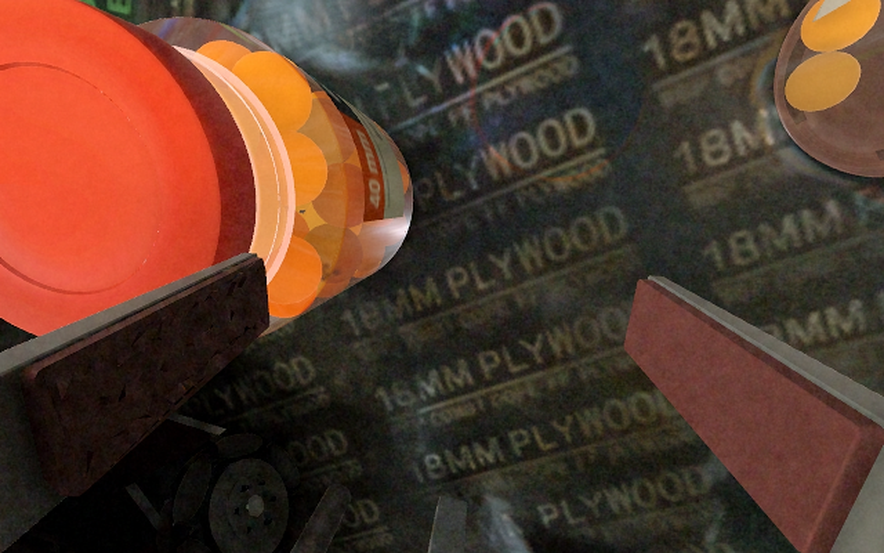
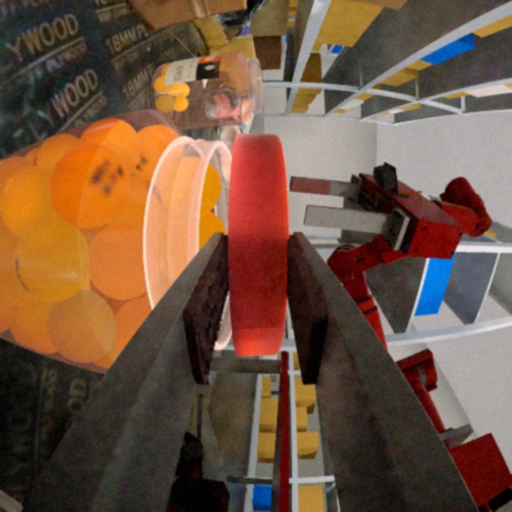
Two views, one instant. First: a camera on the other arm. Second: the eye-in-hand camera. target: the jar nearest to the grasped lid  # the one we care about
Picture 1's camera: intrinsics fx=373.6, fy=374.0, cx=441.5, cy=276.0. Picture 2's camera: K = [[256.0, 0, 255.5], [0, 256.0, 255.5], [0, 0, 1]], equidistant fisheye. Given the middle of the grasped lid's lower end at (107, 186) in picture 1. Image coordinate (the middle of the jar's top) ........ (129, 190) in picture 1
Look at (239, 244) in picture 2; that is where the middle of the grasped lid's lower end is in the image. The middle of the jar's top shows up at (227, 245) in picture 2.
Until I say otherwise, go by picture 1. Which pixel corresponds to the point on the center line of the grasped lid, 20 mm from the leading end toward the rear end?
(55, 186)
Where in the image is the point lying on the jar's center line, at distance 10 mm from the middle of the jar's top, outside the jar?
(106, 189)
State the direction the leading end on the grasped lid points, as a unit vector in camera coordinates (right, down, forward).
[0.06, -0.23, 0.97]
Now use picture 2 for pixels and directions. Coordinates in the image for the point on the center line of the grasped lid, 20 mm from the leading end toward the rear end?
(273, 244)
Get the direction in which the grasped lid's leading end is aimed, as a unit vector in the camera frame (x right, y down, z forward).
[-1.00, 0.00, 0.00]
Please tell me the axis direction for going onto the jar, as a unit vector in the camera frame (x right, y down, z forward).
[-1.00, 0.00, 0.07]
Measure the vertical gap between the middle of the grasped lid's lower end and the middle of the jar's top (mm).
7.7 mm
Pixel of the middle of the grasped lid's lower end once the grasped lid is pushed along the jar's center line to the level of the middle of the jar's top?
(226, 244)
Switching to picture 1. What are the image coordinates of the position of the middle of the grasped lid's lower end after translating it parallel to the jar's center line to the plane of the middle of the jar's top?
(125, 187)
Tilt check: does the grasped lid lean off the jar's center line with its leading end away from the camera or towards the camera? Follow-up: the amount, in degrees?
away, 4°
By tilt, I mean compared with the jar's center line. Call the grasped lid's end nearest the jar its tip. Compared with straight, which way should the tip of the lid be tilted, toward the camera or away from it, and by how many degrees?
Toward the camera, 4°
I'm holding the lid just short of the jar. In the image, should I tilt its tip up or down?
Down
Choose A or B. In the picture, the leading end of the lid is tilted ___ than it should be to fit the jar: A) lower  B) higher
B
